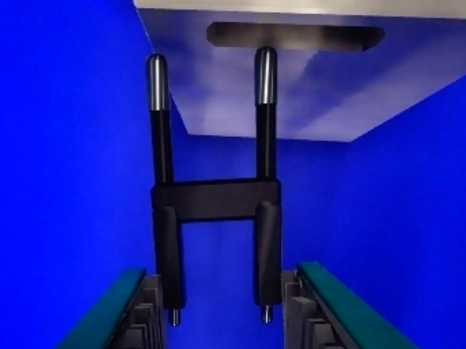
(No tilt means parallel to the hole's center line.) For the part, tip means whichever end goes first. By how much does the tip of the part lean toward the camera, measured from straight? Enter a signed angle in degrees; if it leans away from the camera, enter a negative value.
5°
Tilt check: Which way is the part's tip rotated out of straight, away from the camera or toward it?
The tip is rotated 5° toward the camera.
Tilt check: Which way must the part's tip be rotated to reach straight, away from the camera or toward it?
The tip must be rotated 5° away from the camera.
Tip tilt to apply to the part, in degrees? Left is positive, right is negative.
-6°
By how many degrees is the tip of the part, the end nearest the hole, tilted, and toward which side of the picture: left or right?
6° to the left
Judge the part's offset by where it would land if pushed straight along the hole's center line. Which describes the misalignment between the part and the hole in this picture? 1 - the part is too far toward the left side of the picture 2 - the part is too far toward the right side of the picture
1
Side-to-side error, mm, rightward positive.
-13.3 mm
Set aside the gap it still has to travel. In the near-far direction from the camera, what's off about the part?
It's too far from the camera.
